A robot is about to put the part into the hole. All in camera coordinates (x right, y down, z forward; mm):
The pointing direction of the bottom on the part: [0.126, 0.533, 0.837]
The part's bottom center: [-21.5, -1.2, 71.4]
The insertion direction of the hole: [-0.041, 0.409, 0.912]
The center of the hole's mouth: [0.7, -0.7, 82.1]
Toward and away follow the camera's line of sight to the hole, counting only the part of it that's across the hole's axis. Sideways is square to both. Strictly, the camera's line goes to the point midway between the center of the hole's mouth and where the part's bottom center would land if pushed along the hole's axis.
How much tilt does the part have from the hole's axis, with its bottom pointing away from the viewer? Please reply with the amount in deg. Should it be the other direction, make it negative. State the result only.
-10

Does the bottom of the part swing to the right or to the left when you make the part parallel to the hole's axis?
left

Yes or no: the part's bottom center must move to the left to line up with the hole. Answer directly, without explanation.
no
